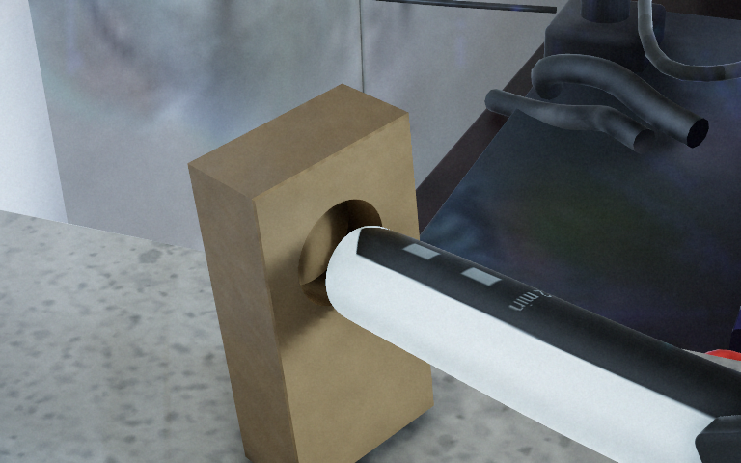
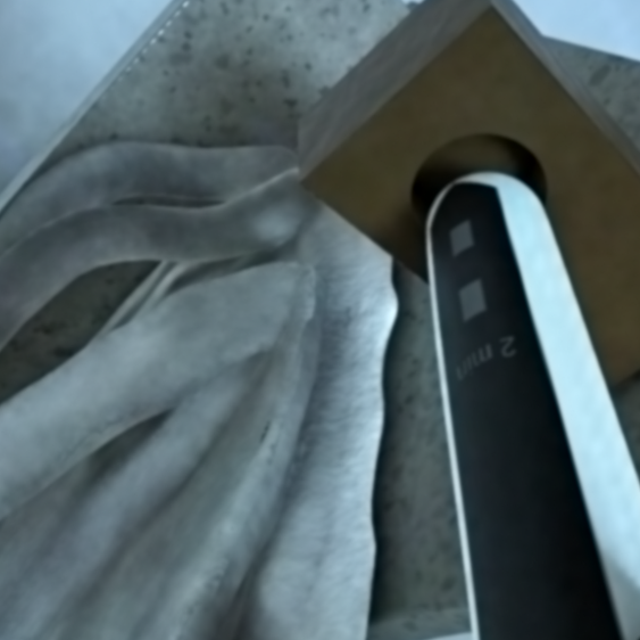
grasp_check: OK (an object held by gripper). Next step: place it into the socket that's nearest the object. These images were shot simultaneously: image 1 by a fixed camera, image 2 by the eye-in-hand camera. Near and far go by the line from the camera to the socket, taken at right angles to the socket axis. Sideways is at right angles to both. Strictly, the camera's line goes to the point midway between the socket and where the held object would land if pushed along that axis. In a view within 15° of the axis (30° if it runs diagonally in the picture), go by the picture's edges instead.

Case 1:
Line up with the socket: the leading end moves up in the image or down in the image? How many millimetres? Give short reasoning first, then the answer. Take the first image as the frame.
Leading end at x=358, y=269, socket at x=341, y=253
Gap along the axis ≈ 6.9 mm
Pushed straight in, it lands at x=339, y=259
Its miss has a component of 6.3 px down in the image
Scale that way ≈ 4.08 px/mm
Offset = 6.3 / 4.08 = 1.5 mm
Answer: Up, 1.5 mm
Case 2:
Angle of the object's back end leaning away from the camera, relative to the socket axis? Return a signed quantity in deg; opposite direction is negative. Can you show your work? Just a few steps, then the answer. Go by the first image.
If it were straight, the object would be seen about 51° from end-on
It's seen about 48° from end-on
Its back end leans 51 - 48 = 3° toward the camera, so its leading end points away from the camera
Answer: -3
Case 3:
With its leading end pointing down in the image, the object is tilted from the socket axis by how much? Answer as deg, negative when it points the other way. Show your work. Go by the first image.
Leading end at x=358, y=269
50 mm back along its center line: x=515, y=337
If it were straight, that would be at x=512, y=356
The difference has a component of 18.0 px up in the image
At about 4.59 px/mm, that's 18.0 / 4.59 = 3.9 mm
Its back end leans asin(3.9 / 50) = 4° that way, so its leading end points down in the image
Answer: 4
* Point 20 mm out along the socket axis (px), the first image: x=398, y=284
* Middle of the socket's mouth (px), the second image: x=479, y=196
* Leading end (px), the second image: x=485, y=222
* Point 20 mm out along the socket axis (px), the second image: x=494, y=256
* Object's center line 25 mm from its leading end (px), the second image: x=500, y=293
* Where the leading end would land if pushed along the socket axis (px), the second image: x=480, y=203
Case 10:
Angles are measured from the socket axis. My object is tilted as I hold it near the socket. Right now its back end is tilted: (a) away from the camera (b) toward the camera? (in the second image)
b
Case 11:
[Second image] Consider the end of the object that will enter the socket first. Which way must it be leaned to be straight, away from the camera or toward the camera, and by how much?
Toward the camera, 5°
